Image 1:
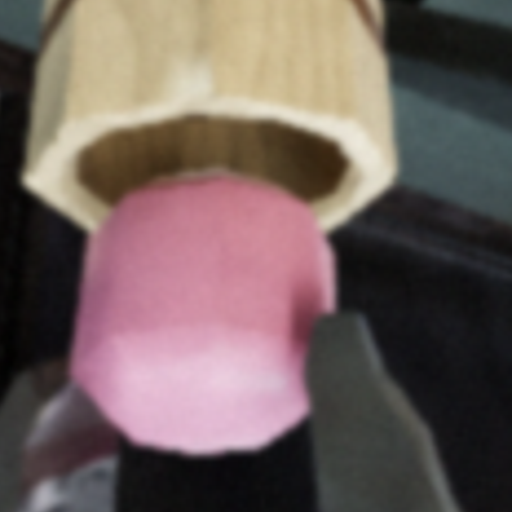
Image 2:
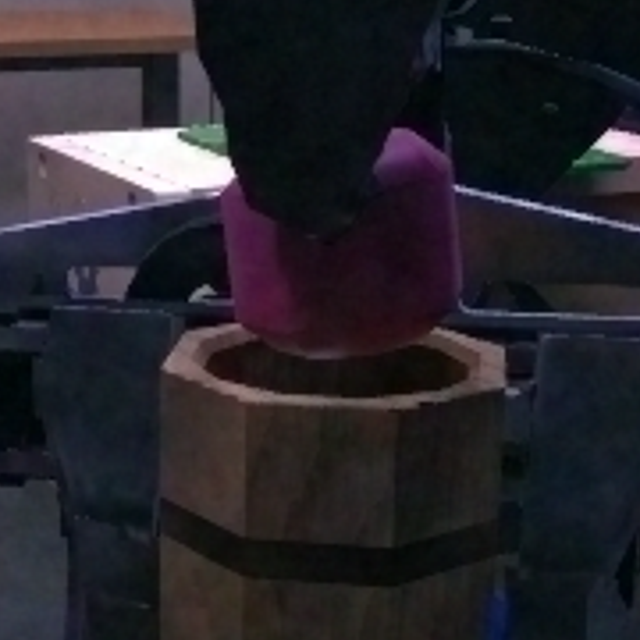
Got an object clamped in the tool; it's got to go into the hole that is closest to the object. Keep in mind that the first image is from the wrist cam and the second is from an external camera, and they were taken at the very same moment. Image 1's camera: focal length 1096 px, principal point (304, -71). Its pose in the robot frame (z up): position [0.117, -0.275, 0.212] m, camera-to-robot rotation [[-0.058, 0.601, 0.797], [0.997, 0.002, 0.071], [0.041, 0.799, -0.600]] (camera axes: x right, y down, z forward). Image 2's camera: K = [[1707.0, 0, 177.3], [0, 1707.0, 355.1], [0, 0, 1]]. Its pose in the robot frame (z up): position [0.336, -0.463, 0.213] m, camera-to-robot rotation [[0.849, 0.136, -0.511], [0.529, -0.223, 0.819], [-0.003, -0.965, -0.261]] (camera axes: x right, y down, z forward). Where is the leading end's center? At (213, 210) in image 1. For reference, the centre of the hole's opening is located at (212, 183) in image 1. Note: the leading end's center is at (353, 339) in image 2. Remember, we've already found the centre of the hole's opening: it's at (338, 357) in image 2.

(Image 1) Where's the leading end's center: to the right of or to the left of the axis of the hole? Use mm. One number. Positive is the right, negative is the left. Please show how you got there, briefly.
Leading end at (213, 210), hole at (212, 183)
Gap along the axis ≈ 2.7 mm
Pushed straight in, it lands at (213, 190)
Its miss has a component of 1.1 px to the right
Scale that way ≈ 8.16 px/mm
Offset = 1.1 / 8.16 = 0.1 mm
Answer: +0.1
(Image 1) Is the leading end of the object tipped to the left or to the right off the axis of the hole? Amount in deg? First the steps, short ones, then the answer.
Leading end at (213, 210)
20 mm back along its center line: (205, 375)
If it were straight, that would be at (212, 382)
The difference has a component of 7.0 px to the left
At about 9.09 px/mm, that's 7.0 / 9.09 = 0.8 mm
Its rear end leans asin(0.8 / 20) = 2° that way, so its leading end points to the right
Answer: right, 2°
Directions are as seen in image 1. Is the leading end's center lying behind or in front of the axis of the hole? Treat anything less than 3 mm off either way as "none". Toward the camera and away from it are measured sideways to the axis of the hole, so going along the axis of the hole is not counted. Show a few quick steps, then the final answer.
Image 1: leading end at (213, 210), hole at (212, 183)
Image 2: leading end at (353, 339), hole at (338, 357)
Let g be the gap along the axis, d the offset away from image 1's camera, and s the offset to the right in image 1
s ≈ 0.1 mm
In image 1 it looks 3.3 mm out along the axis: 0.91 g + 0.41 d = 3.3
In image 2 it looks 1.9 mm across the axis (right is positive): 0.89 d + 0.46 s = 1.9
Solving: g = 2.7 mm, d = 2.1 mm
Answer: none
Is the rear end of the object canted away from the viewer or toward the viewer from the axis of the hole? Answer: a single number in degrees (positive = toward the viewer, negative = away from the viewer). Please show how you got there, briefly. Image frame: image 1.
If it were straight, the object would be seen about 67° from end-on
It's seen about 61° from end-on
Its rear end leans 67 - 61 = 6° toward the viewer, so its leading end points away from the viewer
Answer: +6
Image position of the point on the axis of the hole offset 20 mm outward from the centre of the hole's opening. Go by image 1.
(211, 351)
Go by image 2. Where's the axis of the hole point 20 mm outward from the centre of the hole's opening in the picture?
(341, 201)
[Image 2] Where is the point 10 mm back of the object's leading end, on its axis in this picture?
(345, 260)
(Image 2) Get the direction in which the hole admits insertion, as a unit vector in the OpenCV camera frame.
[0.00, 0.97, 0.26]
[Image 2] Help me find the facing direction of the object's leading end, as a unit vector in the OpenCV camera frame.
[0.12, 0.97, 0.23]
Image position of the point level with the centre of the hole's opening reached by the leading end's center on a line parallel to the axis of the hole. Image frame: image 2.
(353, 359)
